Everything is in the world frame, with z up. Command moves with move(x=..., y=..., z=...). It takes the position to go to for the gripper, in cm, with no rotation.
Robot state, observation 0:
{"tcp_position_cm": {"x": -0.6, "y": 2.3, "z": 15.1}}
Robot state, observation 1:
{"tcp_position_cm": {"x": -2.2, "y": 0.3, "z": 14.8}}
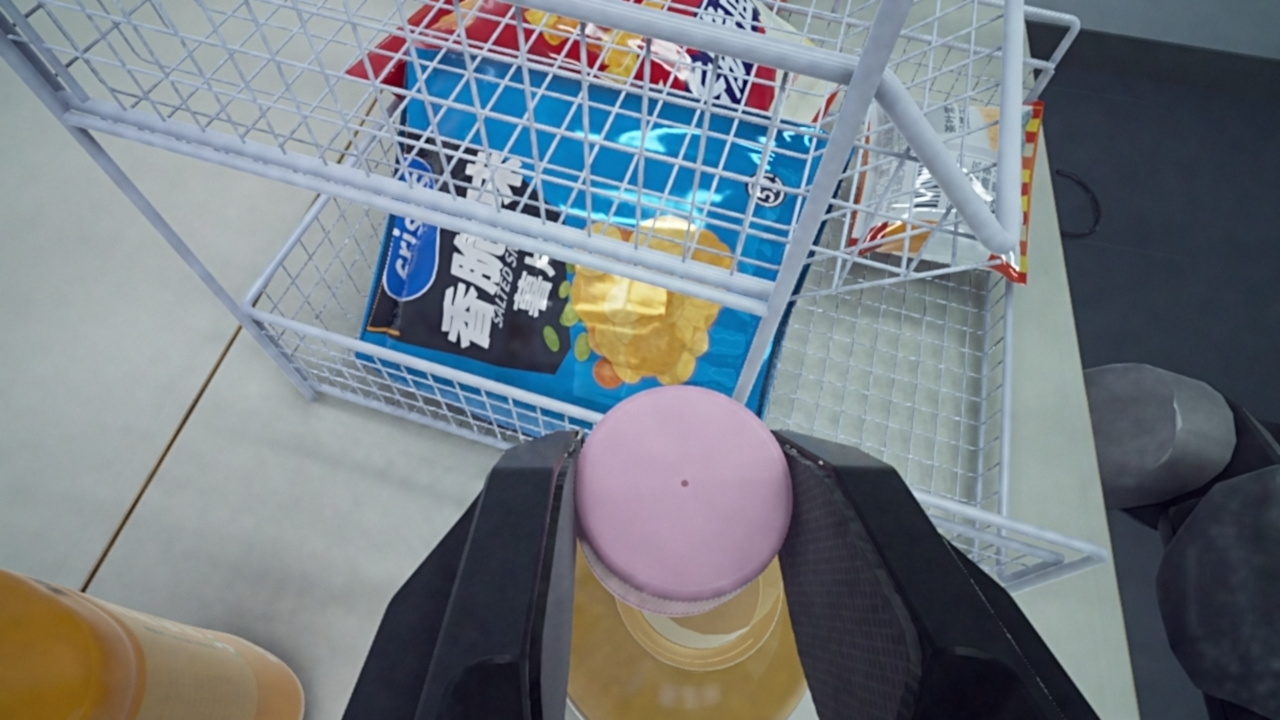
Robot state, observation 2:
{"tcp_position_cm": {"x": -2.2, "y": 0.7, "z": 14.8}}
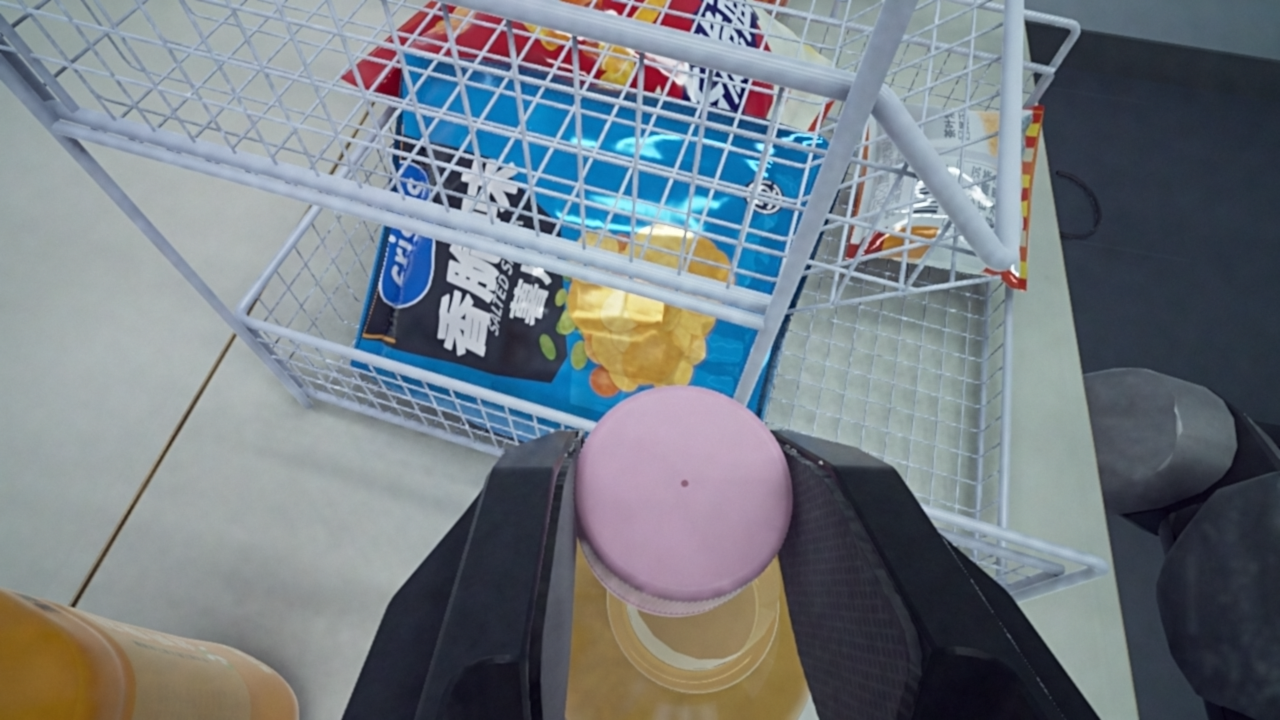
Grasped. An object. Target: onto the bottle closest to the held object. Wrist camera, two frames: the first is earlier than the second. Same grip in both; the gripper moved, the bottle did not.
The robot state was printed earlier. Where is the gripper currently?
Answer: {"x": -2.2, "y": 0.7, "z": 14.8}
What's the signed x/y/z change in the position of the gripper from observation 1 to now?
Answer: {"x": 0.0, "y": 0.4, "z": 0.0}
